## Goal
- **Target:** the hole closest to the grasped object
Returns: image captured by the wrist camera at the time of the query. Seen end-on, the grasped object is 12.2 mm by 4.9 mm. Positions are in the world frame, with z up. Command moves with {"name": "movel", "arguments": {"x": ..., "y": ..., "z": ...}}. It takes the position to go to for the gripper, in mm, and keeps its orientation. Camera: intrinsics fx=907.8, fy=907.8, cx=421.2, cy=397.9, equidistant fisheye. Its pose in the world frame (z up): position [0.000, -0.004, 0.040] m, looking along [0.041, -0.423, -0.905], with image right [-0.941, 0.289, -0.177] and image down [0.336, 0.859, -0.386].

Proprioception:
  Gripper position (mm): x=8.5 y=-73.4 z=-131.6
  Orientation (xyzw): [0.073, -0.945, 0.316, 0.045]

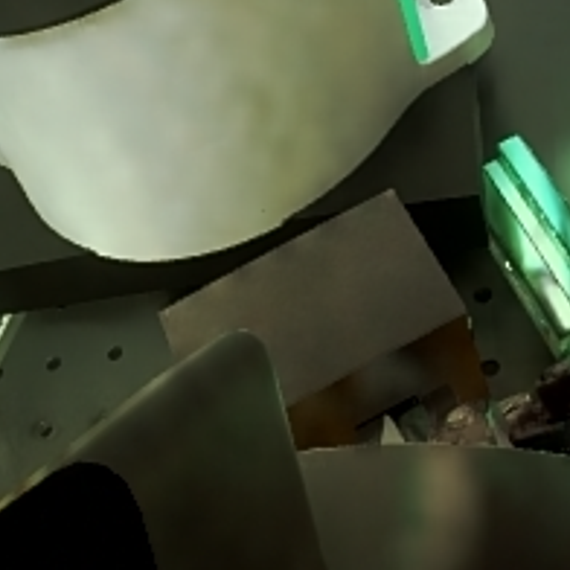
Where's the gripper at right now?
x=8.5 y=-73.4 z=-131.6
